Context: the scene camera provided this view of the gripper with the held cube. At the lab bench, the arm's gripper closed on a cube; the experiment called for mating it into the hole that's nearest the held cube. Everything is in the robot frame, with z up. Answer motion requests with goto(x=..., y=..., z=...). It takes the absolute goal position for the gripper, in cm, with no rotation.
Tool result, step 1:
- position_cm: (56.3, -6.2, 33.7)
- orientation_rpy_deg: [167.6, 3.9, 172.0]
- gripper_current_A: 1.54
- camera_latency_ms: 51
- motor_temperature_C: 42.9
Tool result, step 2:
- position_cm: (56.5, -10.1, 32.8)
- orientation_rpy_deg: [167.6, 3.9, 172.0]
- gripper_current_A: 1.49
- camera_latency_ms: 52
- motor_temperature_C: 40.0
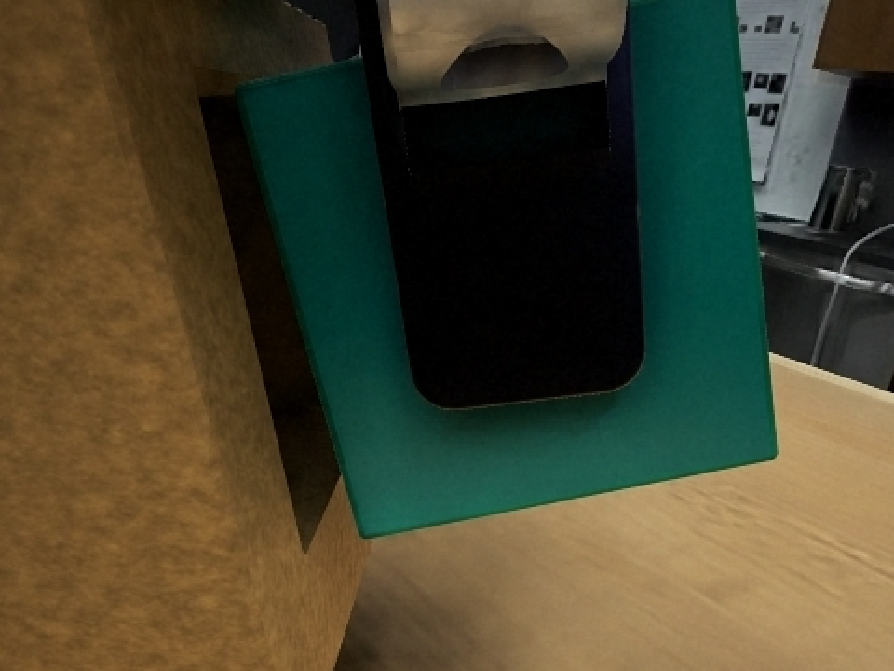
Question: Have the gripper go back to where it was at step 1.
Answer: goto(x=56.3, y=-6.2, z=33.7)
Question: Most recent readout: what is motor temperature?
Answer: 40.0 C
